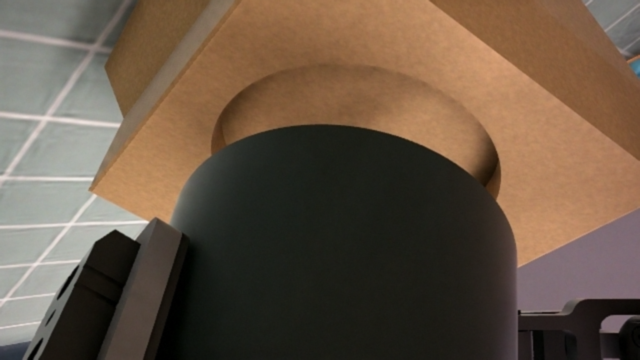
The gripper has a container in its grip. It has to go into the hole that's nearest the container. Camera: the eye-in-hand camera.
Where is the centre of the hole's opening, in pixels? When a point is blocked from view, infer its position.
(352, 176)
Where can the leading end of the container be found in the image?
(339, 261)
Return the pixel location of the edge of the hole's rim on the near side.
(371, 65)
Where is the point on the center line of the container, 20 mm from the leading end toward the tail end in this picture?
(327, 335)
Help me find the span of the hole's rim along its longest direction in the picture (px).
291 px
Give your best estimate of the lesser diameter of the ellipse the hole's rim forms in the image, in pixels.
194 px
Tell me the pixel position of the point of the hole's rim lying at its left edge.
(211, 151)
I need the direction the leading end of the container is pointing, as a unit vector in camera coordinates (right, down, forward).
[0.15, -0.66, 0.74]
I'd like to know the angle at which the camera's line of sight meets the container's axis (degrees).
49 deg
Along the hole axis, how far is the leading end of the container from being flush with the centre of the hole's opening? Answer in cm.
3.6 cm
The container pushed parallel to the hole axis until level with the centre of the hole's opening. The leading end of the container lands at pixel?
(359, 146)
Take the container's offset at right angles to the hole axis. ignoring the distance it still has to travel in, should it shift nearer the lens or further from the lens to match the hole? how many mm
further from the lens, 12 mm
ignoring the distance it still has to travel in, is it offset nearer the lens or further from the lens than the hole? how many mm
nearer the lens, 12 mm
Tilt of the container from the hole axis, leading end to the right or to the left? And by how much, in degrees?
0 deg
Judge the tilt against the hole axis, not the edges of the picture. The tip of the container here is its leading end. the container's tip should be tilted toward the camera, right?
yes
